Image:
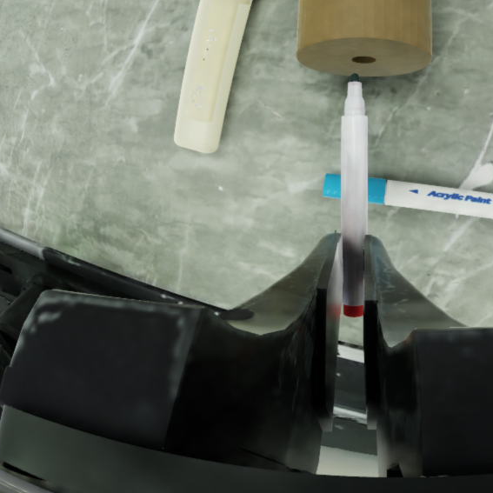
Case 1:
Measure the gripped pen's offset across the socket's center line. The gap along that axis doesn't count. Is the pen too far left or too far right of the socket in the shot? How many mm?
Left, 3 mm

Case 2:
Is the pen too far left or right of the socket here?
left

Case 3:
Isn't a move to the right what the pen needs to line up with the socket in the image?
Yes

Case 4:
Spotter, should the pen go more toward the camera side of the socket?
No

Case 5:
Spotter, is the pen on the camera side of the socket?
Yes
